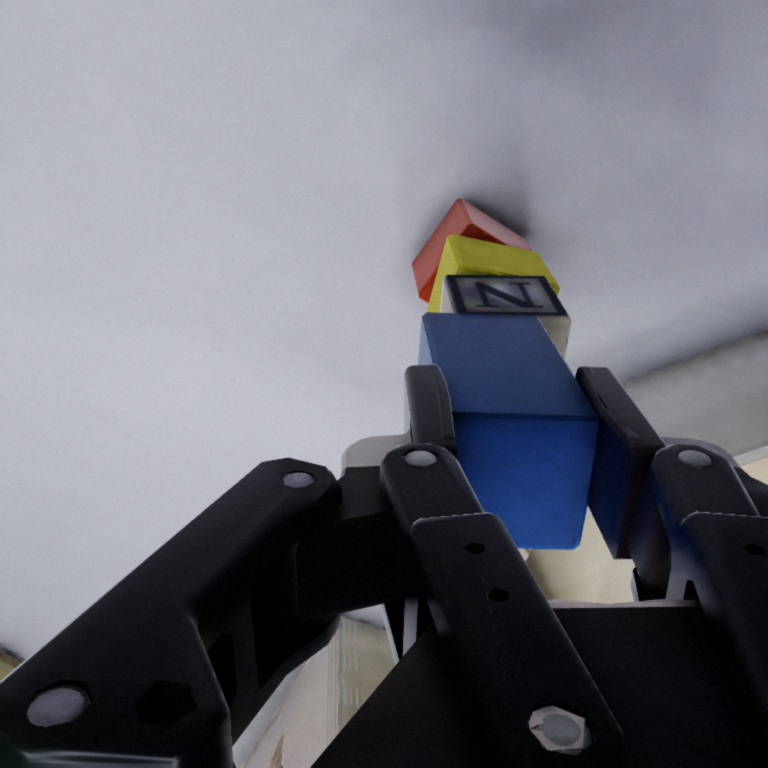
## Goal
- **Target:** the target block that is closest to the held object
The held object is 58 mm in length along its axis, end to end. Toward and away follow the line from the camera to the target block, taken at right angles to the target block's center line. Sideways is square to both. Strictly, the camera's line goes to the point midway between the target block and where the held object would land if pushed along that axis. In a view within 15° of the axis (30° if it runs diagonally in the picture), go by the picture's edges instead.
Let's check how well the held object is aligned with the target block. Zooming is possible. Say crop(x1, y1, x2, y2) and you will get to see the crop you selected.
crop(220, 170, 640, 590)
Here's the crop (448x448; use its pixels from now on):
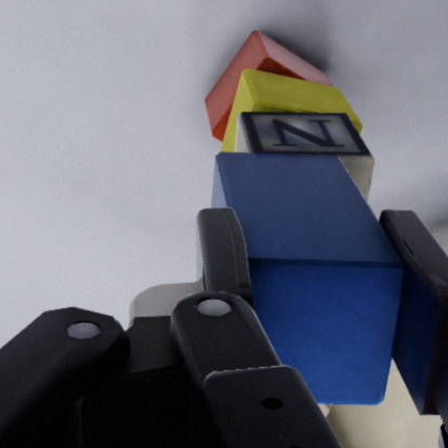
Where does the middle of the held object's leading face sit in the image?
[272, 211]
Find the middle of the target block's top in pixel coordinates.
[307, 211]
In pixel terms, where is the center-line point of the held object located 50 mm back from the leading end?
[307, 314]
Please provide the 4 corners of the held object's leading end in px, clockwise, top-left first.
[214, 150], [341, 155], [326, 268], [205, 264]
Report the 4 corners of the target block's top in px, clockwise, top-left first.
[251, 154], [376, 156], [358, 265], [241, 264]
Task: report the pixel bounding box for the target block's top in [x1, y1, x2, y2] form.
[241, 154, 376, 265]
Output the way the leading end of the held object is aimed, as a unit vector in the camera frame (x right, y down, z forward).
[-0.03, -0.40, 0.92]
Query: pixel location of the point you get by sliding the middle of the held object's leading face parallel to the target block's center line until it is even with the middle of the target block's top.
[269, 203]
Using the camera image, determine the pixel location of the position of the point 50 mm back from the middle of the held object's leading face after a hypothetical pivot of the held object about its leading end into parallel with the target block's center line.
[311, 335]
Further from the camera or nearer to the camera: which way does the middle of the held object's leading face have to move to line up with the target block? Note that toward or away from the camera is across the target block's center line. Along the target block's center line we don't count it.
further
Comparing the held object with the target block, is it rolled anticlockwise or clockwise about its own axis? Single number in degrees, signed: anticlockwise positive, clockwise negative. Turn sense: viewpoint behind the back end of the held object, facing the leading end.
-1
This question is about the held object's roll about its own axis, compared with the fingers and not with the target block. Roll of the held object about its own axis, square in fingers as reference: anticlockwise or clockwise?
clockwise
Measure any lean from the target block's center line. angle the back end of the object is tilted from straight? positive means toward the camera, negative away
+5°
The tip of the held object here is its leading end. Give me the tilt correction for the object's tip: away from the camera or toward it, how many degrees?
Toward the camera, 5°
